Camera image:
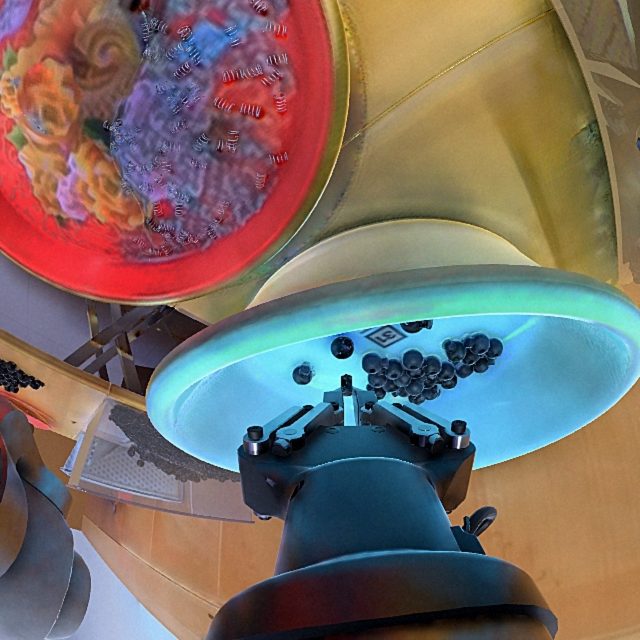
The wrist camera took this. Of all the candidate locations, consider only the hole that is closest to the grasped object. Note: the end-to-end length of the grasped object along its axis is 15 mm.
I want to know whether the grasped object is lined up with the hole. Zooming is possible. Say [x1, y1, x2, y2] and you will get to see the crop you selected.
[300, 330, 400, 430]
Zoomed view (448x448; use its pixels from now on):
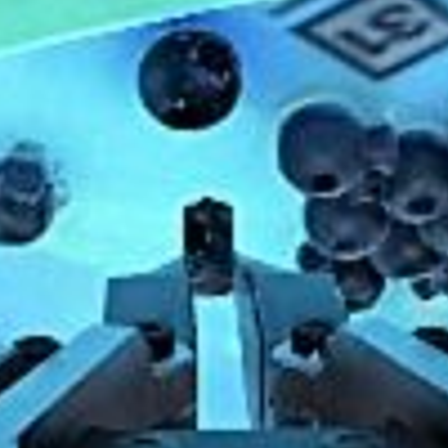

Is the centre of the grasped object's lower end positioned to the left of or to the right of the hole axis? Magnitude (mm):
2 mm right

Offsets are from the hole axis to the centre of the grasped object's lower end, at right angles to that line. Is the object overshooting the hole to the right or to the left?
right
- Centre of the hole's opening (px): (191, 114)
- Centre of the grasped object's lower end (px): (207, 199)
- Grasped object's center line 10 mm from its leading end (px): (209, 256)
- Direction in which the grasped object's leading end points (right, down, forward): [0.01, -0.81, 0.59]

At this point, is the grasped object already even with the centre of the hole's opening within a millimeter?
No
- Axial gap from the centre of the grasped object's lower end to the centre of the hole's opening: 15 mm
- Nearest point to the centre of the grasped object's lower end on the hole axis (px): (194, 193)
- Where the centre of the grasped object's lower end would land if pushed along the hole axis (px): (203, 121)
